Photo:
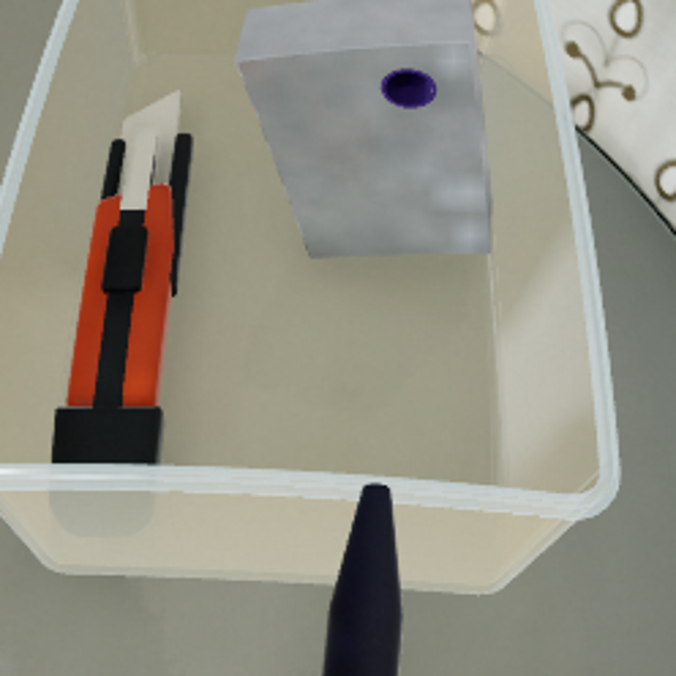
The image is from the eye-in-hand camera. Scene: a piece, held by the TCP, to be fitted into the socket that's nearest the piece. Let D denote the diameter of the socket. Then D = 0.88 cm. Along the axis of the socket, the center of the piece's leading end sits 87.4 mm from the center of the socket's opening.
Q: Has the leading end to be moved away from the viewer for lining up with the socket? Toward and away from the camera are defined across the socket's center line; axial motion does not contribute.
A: yes
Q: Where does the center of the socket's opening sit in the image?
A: [408, 88]
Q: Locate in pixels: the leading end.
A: [377, 482]
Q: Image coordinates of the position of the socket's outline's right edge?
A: [432, 91]
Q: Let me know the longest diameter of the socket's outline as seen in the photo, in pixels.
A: 48 px
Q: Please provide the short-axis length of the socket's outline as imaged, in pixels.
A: 33 px
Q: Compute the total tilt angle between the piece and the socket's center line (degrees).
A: 1°
